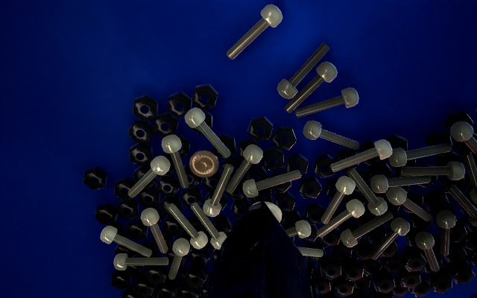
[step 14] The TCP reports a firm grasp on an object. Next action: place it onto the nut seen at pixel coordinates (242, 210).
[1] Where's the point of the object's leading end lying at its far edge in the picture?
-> (266,223)
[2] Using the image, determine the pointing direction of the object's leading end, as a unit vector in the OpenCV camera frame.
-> [0.19, -0.64, 0.74]
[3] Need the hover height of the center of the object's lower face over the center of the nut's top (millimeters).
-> 4 mm
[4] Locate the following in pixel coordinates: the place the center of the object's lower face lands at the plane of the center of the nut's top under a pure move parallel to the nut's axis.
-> (265,206)
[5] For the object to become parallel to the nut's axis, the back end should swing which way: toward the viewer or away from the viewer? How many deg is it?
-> toward, 14°
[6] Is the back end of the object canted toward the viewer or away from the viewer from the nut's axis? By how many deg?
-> away, 14°
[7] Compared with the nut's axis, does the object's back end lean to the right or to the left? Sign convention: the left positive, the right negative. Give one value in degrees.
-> 11
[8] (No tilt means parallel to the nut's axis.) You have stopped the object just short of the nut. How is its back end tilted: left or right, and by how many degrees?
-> Left, 11°
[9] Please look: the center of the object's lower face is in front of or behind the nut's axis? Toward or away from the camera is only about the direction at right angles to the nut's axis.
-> in front
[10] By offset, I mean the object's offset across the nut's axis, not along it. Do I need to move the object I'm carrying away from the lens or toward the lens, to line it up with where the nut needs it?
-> I need to move it away from the lens.
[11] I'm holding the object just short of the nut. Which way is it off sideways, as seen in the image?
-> Right.
